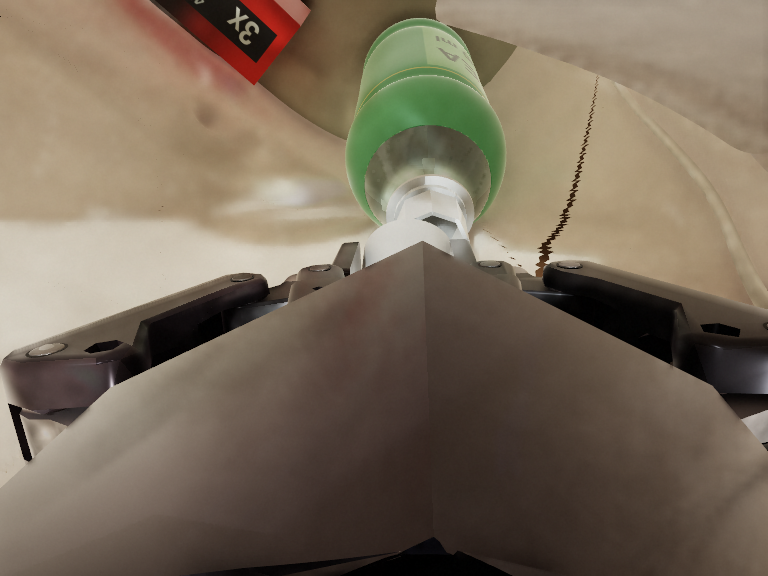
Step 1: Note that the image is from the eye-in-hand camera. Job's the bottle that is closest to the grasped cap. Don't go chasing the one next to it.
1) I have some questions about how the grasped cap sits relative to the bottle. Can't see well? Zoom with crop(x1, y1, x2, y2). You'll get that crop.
crop(300, 130, 530, 360)
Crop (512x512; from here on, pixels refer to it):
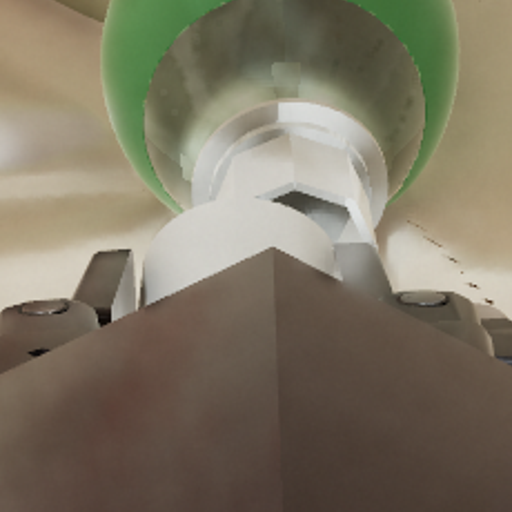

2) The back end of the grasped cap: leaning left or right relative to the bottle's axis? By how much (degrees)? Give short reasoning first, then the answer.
Leading end at (241, 279)
10 mm back along its center line: (241, 324)
If it were straight, that would be at (242, 318)
The difference has a component of 1.3 px left
At about 6.97 px/mm, that's 1.3 / 6.97 = 0.2 mm
Its back end leans asin(0.2 / 10) = 1° that way, so its leading end points right
=> 1 degree left

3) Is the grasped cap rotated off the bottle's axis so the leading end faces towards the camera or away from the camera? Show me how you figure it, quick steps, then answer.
Leading end at (241, 279)
10 mm back along its center line: (241, 324)
If it were straight, that would be at (242, 318)
The difference has a component of 5.6 px away from the camera
At about 5.65 px/mm, that's 5.6 / 5.65 = 1.0 mm
Its back end leans asin(1.0 / 10) = 6° that way, so its leading end points towards the camera
=> Towards

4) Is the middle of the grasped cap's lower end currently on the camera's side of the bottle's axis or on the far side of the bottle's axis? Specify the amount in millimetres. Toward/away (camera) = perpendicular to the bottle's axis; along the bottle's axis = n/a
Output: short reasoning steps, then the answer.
Leading end at (241, 279), bottle at (294, 253)
Gap along the axis ≈ 3.7 mm
Pushed straight on, it lands at (241, 266)
Its miss has a component of 9.7 px away from the camera
Scale that way ≈ 5.55 px/mm
Offset = 9.7 / 5.55 = 1.7 mm
=> 1.7 mm to the far side
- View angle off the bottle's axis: 33 degrees
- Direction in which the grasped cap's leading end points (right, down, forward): [0.04, -0.68, 0.73]
